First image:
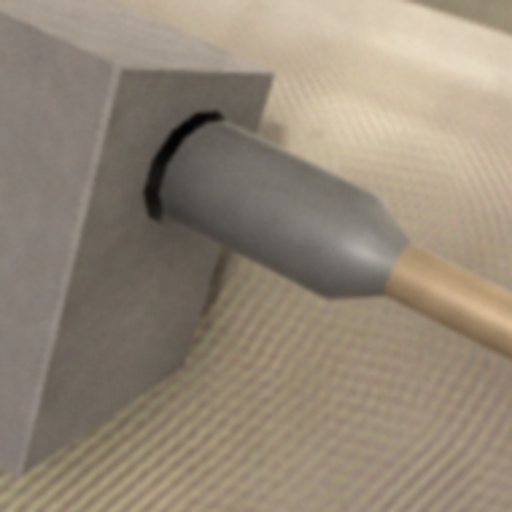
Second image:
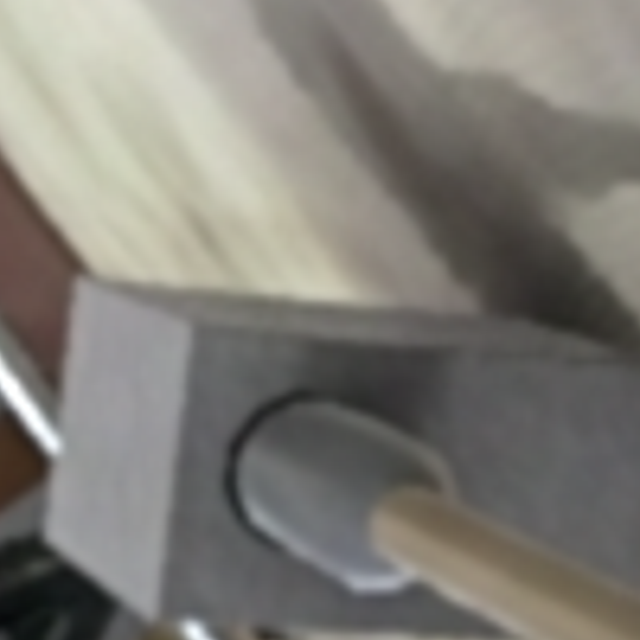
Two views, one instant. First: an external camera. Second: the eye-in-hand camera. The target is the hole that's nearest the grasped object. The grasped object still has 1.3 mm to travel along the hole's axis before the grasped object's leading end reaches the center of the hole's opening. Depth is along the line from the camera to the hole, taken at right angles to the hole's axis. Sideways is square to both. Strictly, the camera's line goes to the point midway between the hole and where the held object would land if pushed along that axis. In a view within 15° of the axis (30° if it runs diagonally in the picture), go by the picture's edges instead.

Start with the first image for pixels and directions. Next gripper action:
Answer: It's lined up and straight, so guide it straight in.
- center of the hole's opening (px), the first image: (191, 168)
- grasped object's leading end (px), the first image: (201, 171)
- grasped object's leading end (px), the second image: (307, 472)
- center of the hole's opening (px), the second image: (304, 472)
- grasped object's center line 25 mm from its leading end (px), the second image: (396, 519)
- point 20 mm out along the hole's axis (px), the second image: (372, 507)
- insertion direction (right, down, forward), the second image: [-0.30, 0.09, 0.95]
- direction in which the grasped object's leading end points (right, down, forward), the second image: [-0.31, 0.08, 0.95]
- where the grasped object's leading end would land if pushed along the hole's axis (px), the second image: (303, 470)
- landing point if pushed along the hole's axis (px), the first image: (192, 167)
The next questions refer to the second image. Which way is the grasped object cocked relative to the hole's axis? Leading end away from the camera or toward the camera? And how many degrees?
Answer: toward, 1 degree
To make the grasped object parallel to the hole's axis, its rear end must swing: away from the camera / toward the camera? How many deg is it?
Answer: toward, 1 degree
